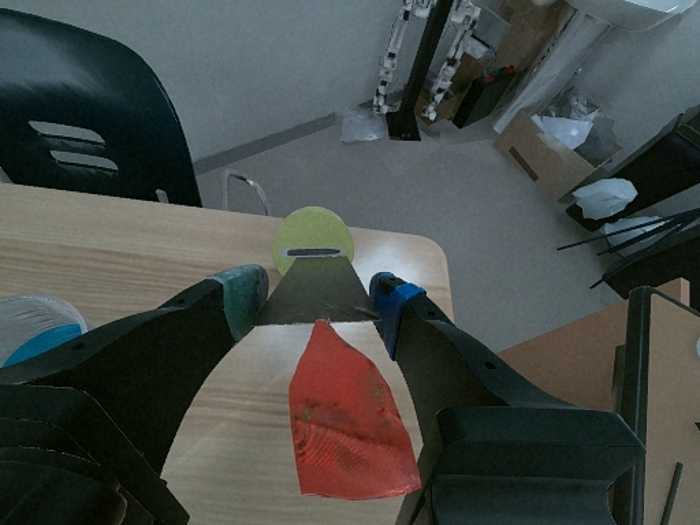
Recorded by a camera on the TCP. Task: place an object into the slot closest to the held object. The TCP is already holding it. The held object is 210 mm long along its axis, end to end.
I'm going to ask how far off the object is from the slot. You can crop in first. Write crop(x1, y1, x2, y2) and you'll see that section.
crop(170, 200, 390, 420)
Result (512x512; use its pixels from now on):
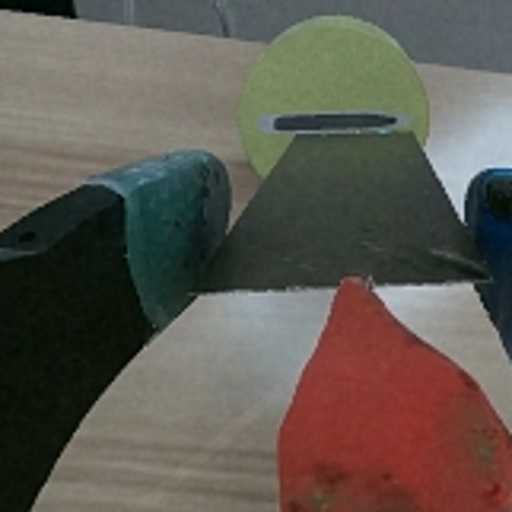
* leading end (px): [354, 133]
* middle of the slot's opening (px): [335, 121]
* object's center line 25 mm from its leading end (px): [355, 143]
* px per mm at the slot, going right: 2.5
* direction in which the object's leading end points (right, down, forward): [-0.11, -0.16, 0.98]
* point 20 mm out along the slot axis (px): [334, 135]
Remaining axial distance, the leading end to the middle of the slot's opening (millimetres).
Hard to tell at this size: about 5 to 32 mm. A closer look would help.
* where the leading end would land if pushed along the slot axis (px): [354, 119]
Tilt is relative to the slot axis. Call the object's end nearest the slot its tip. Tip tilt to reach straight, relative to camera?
8° toward the camera.
